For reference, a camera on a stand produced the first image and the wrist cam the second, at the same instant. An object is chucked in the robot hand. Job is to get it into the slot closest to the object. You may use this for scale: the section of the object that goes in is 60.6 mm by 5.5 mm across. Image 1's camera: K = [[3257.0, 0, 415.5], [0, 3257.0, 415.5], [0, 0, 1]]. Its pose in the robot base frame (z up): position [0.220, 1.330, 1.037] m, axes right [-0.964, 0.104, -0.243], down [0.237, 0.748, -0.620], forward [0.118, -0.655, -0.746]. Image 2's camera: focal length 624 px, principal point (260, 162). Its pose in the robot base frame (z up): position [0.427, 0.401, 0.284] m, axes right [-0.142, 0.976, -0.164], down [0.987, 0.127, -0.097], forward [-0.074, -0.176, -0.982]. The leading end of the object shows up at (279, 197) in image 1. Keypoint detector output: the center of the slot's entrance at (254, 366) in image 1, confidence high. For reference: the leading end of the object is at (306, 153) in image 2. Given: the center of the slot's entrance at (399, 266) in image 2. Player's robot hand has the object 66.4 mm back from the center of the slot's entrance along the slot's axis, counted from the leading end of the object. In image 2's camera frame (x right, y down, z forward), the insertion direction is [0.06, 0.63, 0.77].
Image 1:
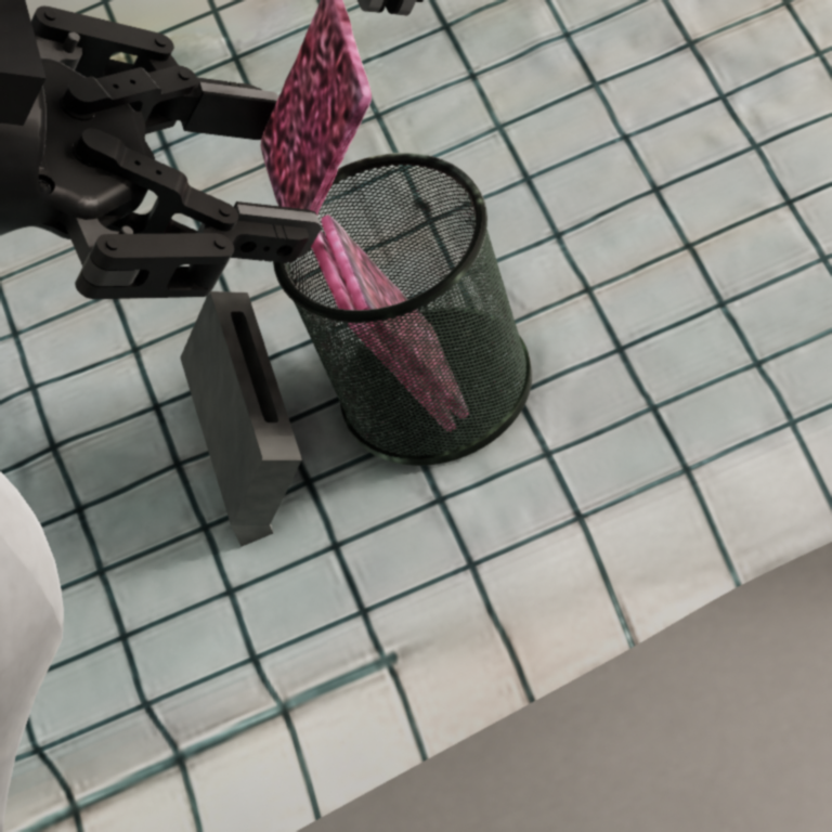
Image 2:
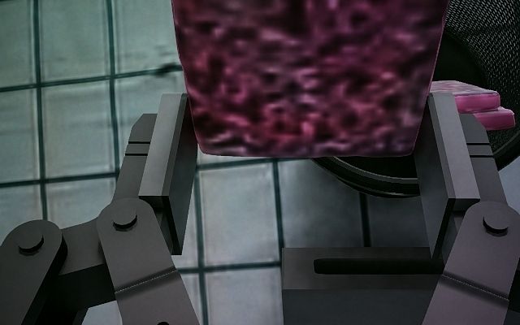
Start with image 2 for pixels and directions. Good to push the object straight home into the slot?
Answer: No. Move the object 32.9 mm to the right and 7.3 mm further from the camera. Then slide it straight in.
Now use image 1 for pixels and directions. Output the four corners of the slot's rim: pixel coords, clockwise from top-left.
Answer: (229, 311), (243, 311), (279, 422), (264, 422)
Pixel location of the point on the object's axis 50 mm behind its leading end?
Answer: (317, 111)
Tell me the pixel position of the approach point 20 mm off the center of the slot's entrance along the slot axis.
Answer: (268, 334)
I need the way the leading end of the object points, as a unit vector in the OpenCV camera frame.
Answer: [-0.33, 0.64, 0.69]
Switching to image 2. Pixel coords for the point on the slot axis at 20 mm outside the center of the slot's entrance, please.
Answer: (406, 236)
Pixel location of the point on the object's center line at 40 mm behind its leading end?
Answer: (307, 42)
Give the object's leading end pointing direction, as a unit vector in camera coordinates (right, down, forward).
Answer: [0.05, 0.63, 0.78]
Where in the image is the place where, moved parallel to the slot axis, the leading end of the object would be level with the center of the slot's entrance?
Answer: (306, 270)
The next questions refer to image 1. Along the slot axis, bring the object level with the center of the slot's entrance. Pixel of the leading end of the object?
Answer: (231, 306)
